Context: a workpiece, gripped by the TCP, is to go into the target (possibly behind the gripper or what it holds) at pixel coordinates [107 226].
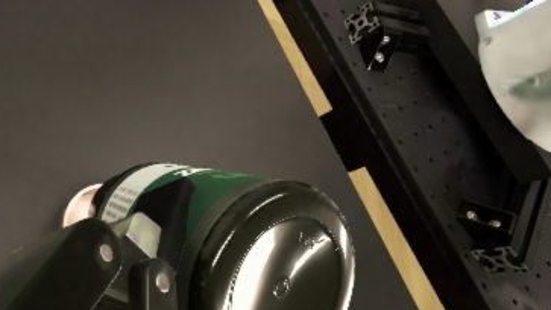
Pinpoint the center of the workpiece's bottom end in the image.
(127, 214)

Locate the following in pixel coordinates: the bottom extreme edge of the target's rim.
(107, 269)

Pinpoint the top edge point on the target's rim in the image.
(108, 186)

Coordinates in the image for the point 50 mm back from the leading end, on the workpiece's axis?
(174, 236)

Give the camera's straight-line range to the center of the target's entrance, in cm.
22.2 cm

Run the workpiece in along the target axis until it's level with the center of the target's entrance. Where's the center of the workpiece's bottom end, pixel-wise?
(119, 220)

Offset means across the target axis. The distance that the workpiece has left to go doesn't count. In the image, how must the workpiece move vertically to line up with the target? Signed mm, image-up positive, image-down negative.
-4.2 mm

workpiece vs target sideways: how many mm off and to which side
7.1 mm, right

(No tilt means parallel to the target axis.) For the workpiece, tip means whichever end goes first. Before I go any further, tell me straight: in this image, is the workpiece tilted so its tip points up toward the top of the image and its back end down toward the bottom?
Yes

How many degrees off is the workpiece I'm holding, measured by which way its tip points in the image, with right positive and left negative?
-6°

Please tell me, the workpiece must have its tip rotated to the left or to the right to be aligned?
To the right.
